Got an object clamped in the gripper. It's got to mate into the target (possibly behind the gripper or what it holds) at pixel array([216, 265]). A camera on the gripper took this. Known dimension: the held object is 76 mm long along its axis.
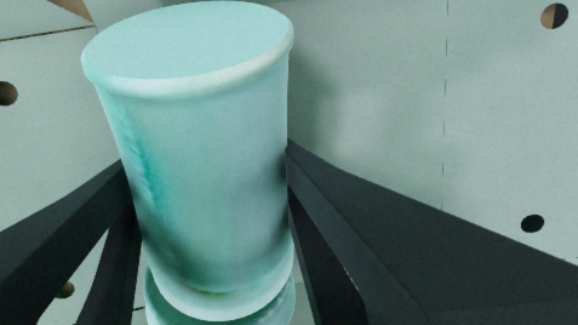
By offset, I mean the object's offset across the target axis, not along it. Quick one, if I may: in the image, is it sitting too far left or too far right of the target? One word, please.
right
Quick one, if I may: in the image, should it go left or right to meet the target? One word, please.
left
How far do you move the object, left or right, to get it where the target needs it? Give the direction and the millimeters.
2.8 mm left
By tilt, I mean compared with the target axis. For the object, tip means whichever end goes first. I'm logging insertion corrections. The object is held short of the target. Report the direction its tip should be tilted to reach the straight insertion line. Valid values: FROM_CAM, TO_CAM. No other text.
TO_CAM
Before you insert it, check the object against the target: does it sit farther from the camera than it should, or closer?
Closer
